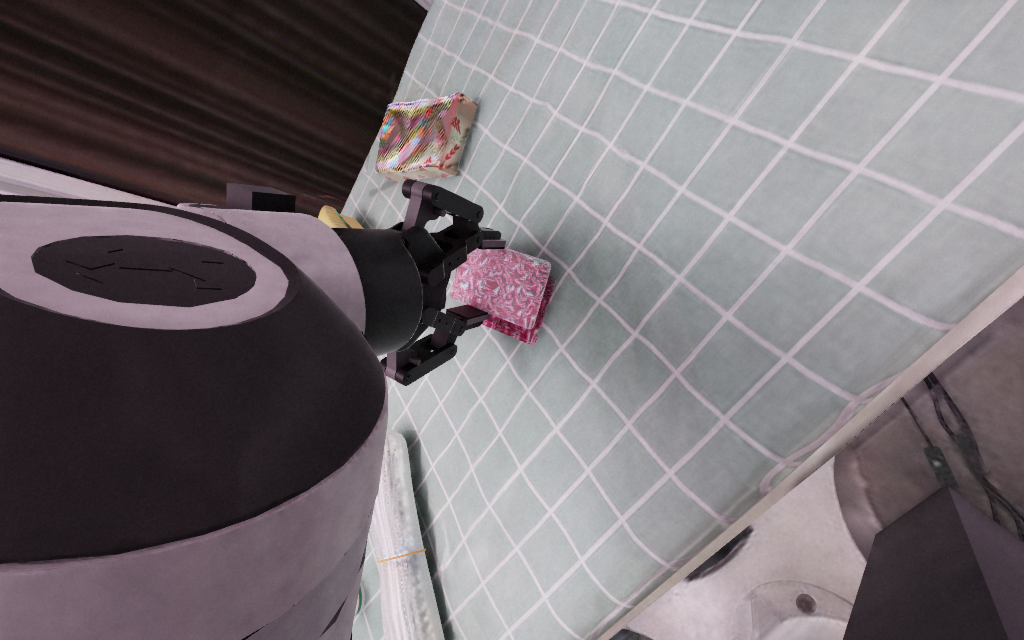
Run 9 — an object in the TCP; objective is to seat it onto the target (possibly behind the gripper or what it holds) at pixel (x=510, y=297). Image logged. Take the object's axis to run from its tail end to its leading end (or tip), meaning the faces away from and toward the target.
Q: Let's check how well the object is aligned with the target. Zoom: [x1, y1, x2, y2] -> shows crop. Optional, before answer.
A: [400, 170, 590, 360]
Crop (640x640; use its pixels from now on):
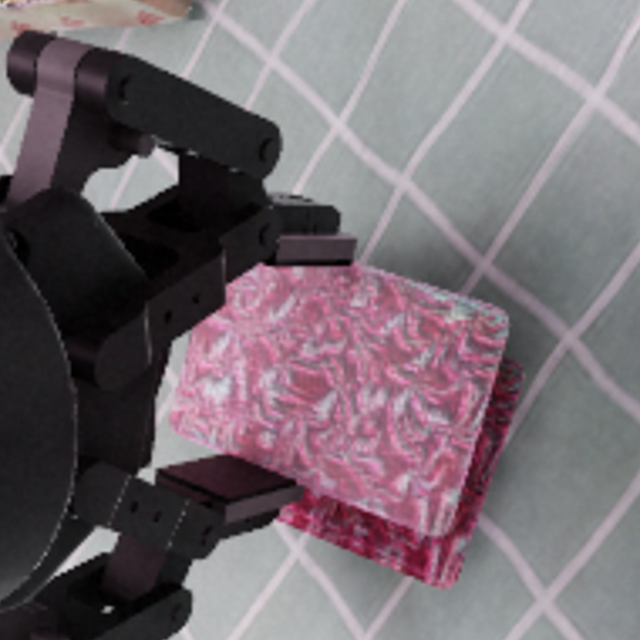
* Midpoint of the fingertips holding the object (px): x=293, y=361
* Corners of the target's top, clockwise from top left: x=301, y=289, x=529, y=364, x=450, y=590, x=237, y=483
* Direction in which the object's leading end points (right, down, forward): [0.47, -0.03, 0.88]
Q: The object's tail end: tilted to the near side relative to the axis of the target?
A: Yes
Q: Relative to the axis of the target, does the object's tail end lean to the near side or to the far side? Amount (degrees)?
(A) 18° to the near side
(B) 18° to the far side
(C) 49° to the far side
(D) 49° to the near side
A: A
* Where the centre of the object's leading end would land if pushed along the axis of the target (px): x=371, y=429
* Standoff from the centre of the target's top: 19 mm
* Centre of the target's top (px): x=370, y=429
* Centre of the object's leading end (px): x=318, y=415
